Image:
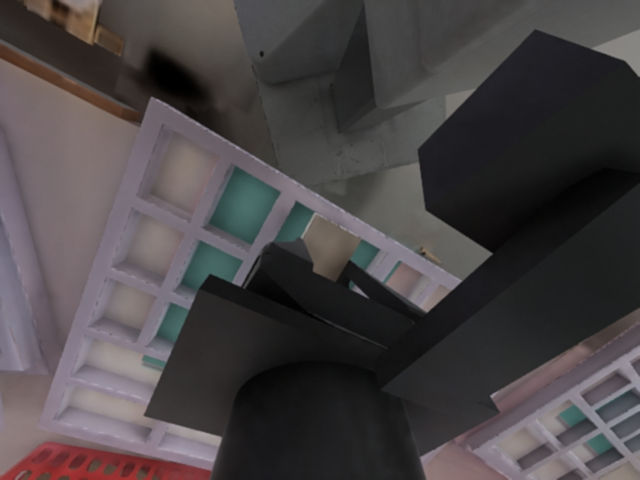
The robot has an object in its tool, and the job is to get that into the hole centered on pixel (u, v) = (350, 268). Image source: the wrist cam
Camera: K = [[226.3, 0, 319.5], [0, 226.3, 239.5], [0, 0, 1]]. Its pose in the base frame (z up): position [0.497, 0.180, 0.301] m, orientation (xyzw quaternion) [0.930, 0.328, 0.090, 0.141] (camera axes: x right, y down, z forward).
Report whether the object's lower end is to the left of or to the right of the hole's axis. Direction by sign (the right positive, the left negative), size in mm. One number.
-20.1
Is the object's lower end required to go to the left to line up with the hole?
no
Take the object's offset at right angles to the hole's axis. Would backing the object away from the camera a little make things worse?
No
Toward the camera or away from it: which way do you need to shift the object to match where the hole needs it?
Away
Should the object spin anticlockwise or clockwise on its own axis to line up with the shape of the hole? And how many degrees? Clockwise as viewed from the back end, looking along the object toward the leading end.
clockwise, 1.0 deg
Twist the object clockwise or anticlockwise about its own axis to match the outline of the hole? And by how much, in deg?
clockwise, 1.0 deg
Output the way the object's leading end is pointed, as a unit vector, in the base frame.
[0.01, -0.11, -0.99]
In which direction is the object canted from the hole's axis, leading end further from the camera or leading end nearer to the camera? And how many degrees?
further, 3.5 deg
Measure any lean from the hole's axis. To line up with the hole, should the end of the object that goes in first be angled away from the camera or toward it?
toward
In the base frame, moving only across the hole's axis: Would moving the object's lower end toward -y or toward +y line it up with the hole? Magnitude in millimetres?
+y, 0.6 mm
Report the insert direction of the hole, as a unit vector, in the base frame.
[0.00, 0.00, -1.00]
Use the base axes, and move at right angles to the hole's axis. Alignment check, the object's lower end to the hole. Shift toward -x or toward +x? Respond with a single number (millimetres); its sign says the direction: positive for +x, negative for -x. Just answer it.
37.0
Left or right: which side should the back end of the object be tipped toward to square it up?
Left
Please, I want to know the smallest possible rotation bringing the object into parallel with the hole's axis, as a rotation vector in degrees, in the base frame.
[6, 0, 0]
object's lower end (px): (319, 254)
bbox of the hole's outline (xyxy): [314, 230, 387, 302]
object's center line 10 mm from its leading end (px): (321, 259)
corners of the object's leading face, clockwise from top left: (314, 211), (358, 235), (323, 293), (280, 273)
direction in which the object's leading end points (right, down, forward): [-0.14, -0.24, 0.96]
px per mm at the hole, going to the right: 1.1
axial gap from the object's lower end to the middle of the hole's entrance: 21.9 mm
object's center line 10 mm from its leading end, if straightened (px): (320, 260)
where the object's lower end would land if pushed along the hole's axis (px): (317, 244)
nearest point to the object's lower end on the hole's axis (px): (356, 280)
